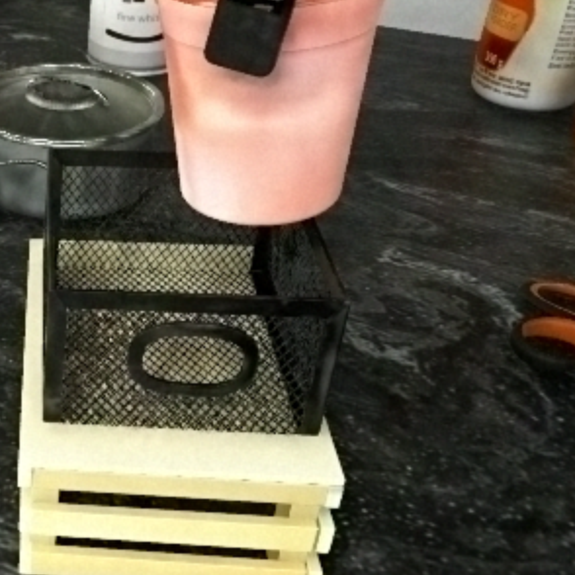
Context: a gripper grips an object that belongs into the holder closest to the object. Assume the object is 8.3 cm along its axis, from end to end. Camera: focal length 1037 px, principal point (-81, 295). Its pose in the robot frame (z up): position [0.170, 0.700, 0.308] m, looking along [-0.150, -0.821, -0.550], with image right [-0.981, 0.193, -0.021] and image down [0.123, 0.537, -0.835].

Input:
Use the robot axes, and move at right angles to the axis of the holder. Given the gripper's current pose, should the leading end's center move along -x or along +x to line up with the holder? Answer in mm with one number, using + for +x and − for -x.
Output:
31

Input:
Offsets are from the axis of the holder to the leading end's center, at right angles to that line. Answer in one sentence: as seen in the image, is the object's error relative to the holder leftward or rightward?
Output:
Its error is rightward.

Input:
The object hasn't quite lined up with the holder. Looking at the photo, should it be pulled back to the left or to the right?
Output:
It should be pulled back to the left.

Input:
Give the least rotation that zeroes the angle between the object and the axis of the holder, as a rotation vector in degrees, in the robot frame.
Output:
[-3, -6, 0]

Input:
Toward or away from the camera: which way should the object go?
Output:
Toward the camera

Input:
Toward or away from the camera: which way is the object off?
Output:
Away from the camera

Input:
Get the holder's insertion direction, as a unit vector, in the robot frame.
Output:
[0.00, 0.00, -1.00]

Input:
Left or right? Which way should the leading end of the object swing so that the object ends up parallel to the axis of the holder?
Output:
left
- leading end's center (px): (259, 192)
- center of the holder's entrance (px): (180, 214)
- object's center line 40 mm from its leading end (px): (263, 91)
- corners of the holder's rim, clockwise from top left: (52, 149), (282, 154), (345, 299), (54, 288)
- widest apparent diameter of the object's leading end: 156 px
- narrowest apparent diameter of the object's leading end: 68 px
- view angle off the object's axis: 63°
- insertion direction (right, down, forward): [0.02, 0.83, 0.55]
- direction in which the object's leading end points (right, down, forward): [0.13, 0.84, 0.52]
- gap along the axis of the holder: 6 mm
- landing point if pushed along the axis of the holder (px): (256, 206)
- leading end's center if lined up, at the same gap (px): (182, 200)
